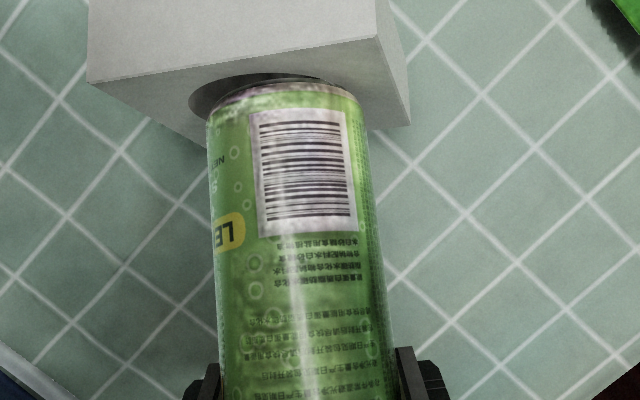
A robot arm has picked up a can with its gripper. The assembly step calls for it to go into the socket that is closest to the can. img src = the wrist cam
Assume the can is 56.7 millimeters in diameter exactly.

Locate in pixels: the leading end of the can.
(284, 109)

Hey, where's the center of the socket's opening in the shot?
(270, 105)

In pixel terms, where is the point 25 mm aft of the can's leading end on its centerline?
(290, 175)

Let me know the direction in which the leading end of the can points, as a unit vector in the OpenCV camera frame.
[-0.10, -0.97, 0.23]

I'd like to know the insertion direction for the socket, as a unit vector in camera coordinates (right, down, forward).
[-0.04, -0.98, 0.18]

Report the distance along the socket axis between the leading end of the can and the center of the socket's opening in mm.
2.7 mm

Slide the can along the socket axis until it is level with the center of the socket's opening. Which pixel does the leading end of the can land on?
(284, 102)

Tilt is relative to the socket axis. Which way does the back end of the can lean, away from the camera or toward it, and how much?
Toward the camera, 3 degrees.

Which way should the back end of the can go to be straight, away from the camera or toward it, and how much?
Away from the camera, 3 degrees.

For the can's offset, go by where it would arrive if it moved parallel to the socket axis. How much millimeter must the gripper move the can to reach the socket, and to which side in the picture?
5.1 mm to the left

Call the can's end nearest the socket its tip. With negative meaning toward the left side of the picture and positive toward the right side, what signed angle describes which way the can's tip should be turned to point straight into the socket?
+3°

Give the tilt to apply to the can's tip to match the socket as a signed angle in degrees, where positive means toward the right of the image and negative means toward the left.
+3°

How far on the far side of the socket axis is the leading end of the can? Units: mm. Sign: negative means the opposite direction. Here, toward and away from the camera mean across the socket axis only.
-3.2

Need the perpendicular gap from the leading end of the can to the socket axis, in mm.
6.0
